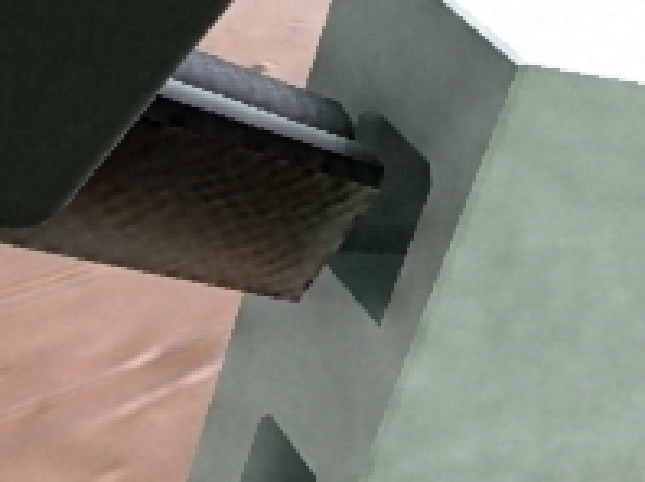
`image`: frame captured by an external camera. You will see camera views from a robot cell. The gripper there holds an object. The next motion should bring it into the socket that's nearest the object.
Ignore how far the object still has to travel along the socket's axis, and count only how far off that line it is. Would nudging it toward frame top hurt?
Yes

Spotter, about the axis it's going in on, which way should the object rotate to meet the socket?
Counterclockwise

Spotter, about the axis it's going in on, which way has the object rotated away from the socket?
Clockwise

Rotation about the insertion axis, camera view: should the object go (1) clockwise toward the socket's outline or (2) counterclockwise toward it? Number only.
2

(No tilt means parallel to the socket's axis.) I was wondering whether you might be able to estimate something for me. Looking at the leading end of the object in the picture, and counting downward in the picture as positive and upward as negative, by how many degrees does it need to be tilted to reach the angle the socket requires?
-11°

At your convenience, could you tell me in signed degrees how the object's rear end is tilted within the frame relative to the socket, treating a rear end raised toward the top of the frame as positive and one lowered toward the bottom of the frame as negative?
+11°

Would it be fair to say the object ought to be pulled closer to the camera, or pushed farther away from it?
pulled

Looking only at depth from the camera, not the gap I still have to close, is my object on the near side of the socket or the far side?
It's on the far side.

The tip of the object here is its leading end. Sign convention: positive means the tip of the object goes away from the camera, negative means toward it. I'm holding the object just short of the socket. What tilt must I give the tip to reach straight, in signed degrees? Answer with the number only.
-8

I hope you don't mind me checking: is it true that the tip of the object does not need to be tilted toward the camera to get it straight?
No
